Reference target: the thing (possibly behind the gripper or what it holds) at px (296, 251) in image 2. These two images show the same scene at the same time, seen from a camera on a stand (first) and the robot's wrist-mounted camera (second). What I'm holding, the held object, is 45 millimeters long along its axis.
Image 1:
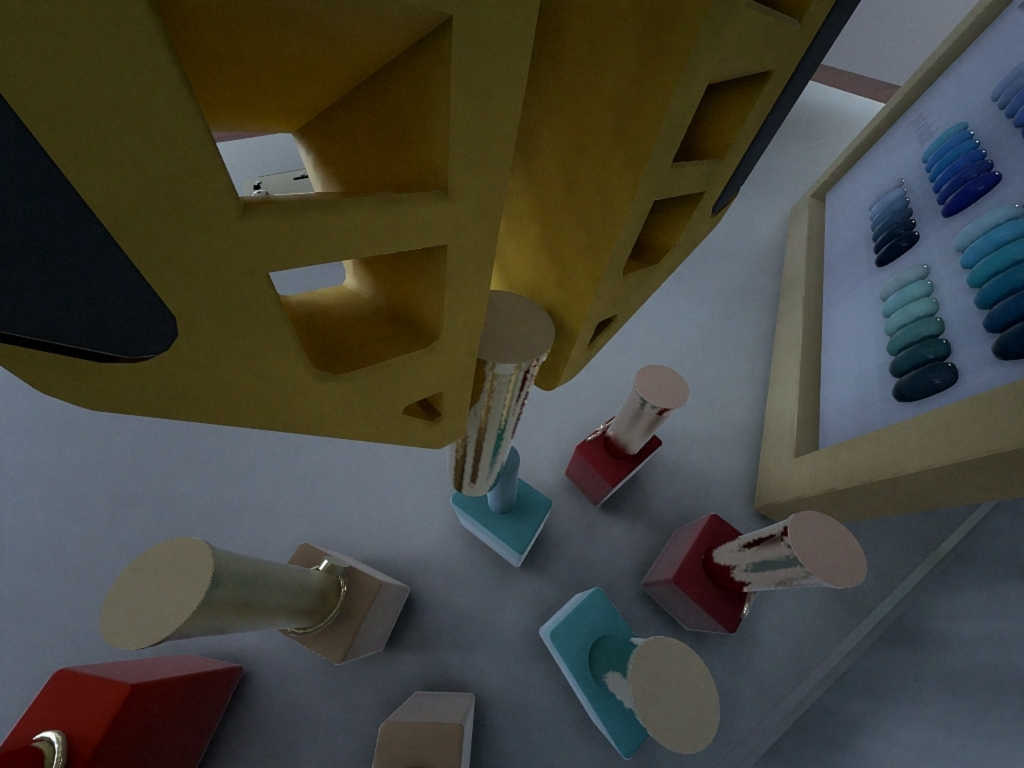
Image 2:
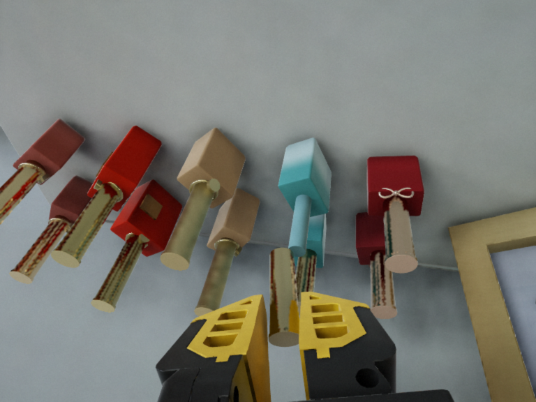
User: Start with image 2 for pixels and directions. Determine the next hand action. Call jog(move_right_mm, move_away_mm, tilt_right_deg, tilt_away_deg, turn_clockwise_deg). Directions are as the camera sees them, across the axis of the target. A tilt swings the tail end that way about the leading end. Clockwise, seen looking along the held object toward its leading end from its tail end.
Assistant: jog(7.3, -0.9, -10, 2, 0)

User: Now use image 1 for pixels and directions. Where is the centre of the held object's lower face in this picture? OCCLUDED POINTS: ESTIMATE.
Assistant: (474, 470)

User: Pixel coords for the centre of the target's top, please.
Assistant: (501, 459)

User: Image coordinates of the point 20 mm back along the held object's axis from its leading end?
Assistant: (482, 424)

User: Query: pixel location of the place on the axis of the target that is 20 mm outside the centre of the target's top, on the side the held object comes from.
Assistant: (501, 422)

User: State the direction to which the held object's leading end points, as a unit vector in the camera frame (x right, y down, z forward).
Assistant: [-0.17, 0.63, 0.75]

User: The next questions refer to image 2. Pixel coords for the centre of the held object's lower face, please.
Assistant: (281, 255)

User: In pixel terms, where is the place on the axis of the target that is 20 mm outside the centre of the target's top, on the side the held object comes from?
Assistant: (292, 284)

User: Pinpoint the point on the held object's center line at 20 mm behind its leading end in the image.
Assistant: (283, 289)

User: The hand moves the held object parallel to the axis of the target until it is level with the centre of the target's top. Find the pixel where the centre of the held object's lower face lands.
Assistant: (282, 250)

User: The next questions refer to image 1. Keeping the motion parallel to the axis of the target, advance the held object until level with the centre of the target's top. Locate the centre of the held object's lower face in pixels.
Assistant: (475, 474)

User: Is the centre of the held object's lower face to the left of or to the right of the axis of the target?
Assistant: Left
